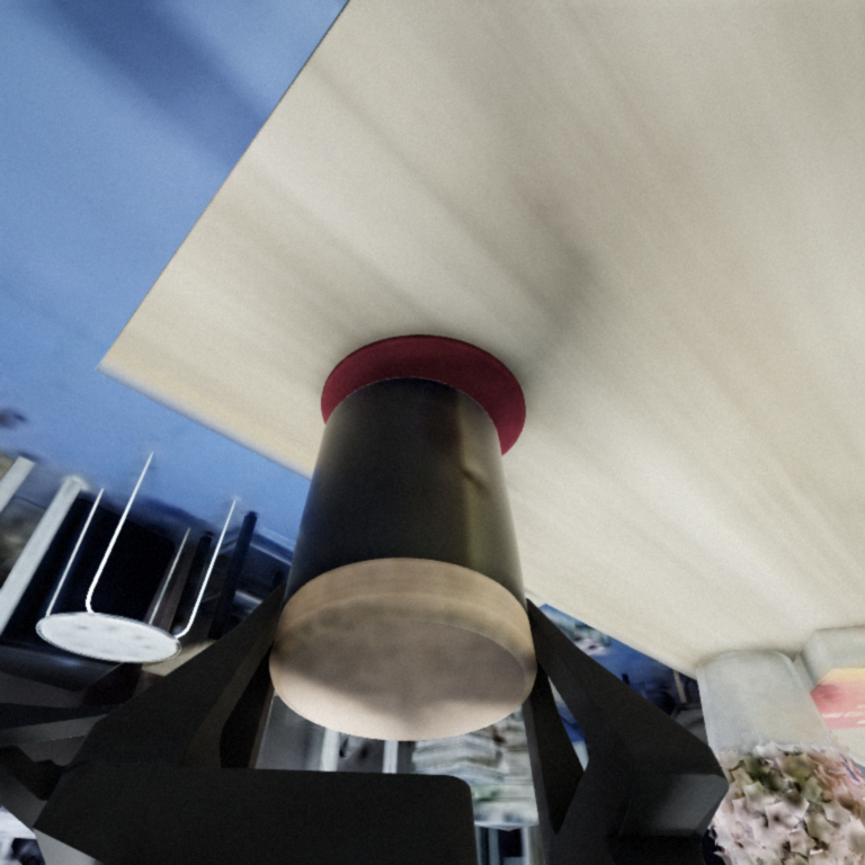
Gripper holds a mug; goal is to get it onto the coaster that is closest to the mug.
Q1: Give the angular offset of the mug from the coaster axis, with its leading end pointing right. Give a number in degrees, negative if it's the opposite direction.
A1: -1
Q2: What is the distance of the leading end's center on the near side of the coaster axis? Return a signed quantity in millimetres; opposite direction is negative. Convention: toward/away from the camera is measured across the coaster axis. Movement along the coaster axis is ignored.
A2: -5.7
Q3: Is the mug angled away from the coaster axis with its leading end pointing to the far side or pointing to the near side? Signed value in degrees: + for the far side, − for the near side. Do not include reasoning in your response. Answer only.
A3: 10
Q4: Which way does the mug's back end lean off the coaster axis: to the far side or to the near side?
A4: Near side
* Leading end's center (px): (411, 452)
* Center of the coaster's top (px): (424, 418)
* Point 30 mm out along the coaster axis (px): (421, 471)
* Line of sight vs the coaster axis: 47°
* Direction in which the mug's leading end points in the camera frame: [-0.01, -0.62, 0.79]
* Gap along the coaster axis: 15.2 mm
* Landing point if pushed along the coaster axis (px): (412, 426)
